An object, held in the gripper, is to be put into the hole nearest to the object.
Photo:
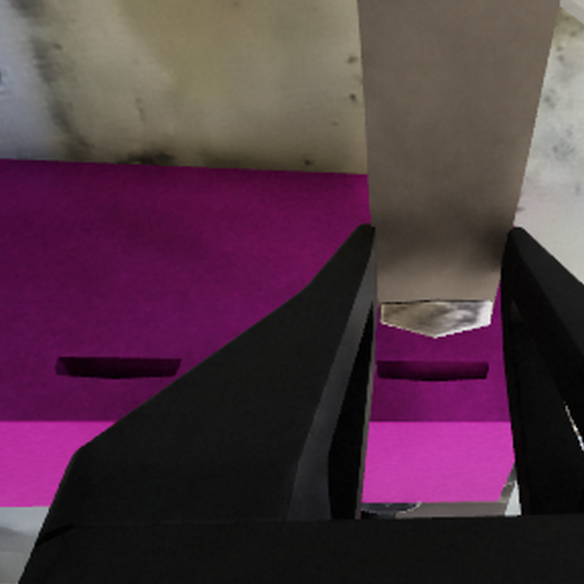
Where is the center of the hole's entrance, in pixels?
[432, 371]

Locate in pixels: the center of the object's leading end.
[434, 333]

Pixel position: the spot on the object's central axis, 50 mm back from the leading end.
[444, 203]

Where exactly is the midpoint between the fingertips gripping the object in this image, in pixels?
[440, 252]

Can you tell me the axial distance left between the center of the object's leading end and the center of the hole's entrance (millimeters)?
14.0 mm

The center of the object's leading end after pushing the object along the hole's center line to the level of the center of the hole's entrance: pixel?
[431, 361]

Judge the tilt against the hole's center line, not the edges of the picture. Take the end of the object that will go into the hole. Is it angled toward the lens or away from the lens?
Away from the lens

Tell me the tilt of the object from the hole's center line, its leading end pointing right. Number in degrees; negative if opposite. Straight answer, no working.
1

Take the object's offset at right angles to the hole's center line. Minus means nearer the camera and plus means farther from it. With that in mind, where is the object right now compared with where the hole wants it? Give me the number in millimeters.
+2.6 mm
